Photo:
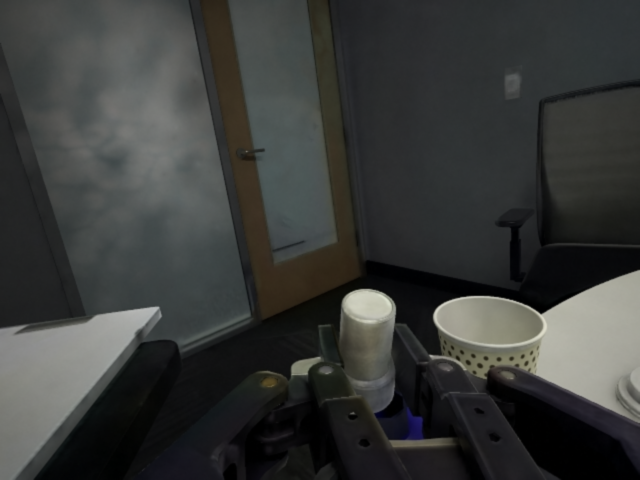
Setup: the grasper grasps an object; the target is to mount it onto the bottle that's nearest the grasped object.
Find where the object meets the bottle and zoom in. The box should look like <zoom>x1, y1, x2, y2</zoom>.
<zoom>260, 270, 470, 480</zoom>
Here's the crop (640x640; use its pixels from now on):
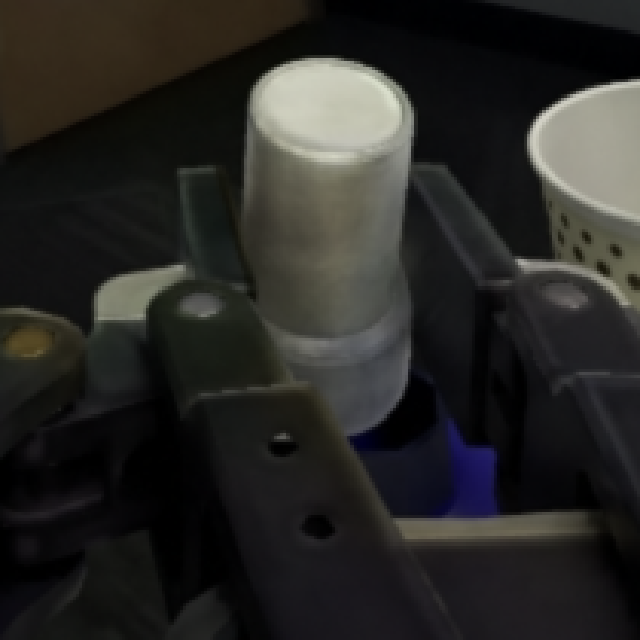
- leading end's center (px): x=309, y=356
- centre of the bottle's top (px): x=370, y=404
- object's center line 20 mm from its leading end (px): x=318, y=257
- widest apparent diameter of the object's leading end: 197 px
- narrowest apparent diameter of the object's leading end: 156 px
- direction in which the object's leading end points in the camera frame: [-0.01, 0.88, 0.47]
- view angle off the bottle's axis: 52 degrees
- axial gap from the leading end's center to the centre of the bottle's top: 7.3 mm
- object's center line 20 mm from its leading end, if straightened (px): x=294, y=236
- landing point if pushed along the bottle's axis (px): x=314, y=398
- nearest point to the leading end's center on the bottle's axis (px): x=365, y=362
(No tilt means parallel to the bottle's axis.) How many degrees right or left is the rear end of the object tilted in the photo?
9° right.
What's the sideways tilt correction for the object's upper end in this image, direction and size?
Left, 9°
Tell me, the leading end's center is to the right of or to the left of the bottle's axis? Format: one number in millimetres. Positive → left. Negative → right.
+8.1
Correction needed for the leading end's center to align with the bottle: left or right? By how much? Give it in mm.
right, 8.1 mm
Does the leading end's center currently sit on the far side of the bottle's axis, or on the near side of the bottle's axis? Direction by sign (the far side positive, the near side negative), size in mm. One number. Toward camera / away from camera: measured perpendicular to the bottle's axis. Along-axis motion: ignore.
+2.4
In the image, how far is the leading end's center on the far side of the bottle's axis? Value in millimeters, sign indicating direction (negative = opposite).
+2.4
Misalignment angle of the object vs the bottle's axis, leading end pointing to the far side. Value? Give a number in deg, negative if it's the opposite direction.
+14
